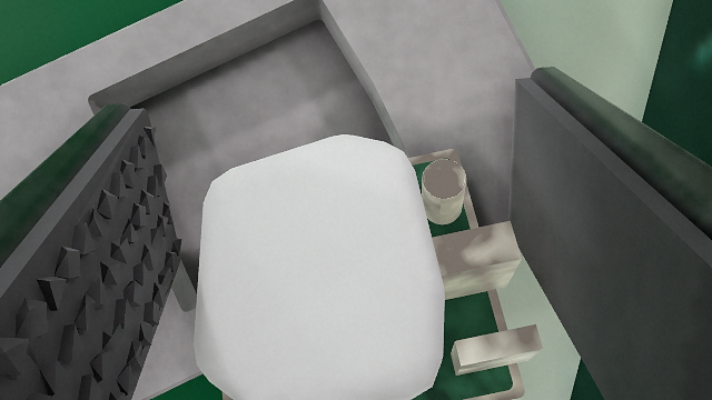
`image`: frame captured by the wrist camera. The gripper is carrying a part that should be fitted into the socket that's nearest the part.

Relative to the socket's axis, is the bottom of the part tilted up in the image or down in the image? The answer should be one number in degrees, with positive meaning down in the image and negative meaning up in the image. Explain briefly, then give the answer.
Bottom at [357, 293]
20 mm back along its center line: [340, 256]
If it were straight, that would be at [355, 303]
The difference has a component of 46.6 px up in the image
At about 8.55 px/mm, that's 46.6 / 8.55 = 5.5 mm
Its top leans asin(5.5 / 20) = 16° that way, so its bottom points down in the image
Answer: 16
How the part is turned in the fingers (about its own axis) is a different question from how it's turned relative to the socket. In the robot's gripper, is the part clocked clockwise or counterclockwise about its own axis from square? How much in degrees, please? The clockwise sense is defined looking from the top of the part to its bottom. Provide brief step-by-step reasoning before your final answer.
Across its bottom, its midline runs from [218, 322] to [497, 263]
Square in the fingers, that would run from [217, 309] to [500, 276]
So it's rolled about 6° counterclockwise
Answer: counterclockwise, 6°
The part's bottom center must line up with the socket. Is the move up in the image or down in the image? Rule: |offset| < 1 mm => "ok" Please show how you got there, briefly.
Bottom at [357, 293], socket at [255, 146]
Gap along the axis ≈ 7.9 mm
Pushed straight in, it lands at [357, 290]
Its miss has a component of 144.2 px down in the image
Scale that way ≈ 6.12 px/mm
Offset = 144.2 / 6.12 = 23.6 mm
Answer: up
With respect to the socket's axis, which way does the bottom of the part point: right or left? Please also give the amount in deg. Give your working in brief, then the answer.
Bottom at [357, 293]
20 mm back along its center line: [340, 256]
If it were straight, that would be at [355, 303]
The difference has a component of 15.7 px left
At about 8.5 px/mm, that's 15.7 / 8.5 = 1.8 mm
Its top leans asin(1.8 / 20) = 5° that way, so its bottom points right
Answer: right, 5°
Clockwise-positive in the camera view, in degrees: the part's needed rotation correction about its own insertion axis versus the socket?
-14°
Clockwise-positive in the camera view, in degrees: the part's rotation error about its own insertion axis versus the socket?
14°
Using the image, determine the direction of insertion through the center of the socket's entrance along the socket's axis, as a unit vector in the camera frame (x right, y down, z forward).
[0.01, 0.09, 1.00]
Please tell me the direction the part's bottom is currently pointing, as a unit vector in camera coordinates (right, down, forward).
[0.10, 0.36, 0.93]
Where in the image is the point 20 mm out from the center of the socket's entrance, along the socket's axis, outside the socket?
[230, 119]
